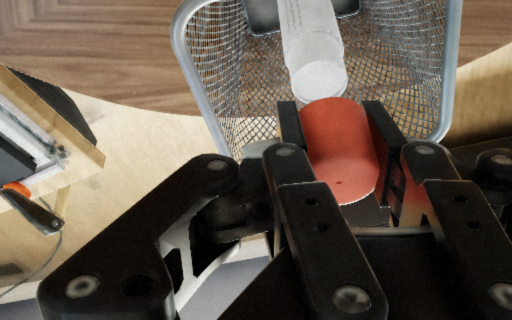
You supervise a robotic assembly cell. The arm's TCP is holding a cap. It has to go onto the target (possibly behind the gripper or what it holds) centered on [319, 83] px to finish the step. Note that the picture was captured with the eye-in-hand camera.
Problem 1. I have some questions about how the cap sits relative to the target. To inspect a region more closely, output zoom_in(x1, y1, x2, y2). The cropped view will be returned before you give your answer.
zoom_in(230, 0, 460, 230)
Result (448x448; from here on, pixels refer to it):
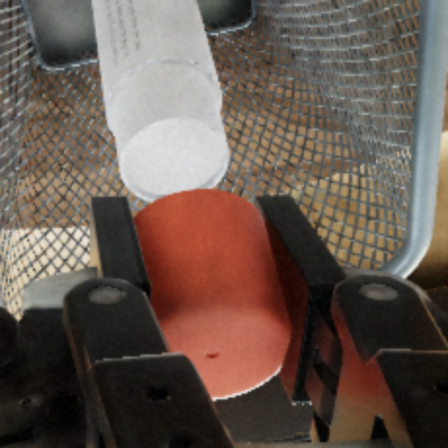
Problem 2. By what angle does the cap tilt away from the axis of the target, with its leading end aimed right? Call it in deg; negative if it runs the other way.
0.8
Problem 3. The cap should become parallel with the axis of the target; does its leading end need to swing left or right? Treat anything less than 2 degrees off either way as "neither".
neither
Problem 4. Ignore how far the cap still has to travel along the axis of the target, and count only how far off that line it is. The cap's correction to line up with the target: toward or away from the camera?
Away
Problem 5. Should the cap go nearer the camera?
No
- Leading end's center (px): x=193, y=244
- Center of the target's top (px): x=174, y=163
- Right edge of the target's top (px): x=229, y=150
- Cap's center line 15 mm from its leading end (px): x=203, y=305
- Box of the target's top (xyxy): [119, 117, 229, 204]
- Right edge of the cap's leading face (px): x=267, y=229
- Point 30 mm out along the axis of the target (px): x=194, y=265
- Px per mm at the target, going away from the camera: 3.7
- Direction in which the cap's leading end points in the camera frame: [-0.02, -0.74, 0.67]
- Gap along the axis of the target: 30.7 mm
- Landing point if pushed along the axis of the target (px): x=172, y=139
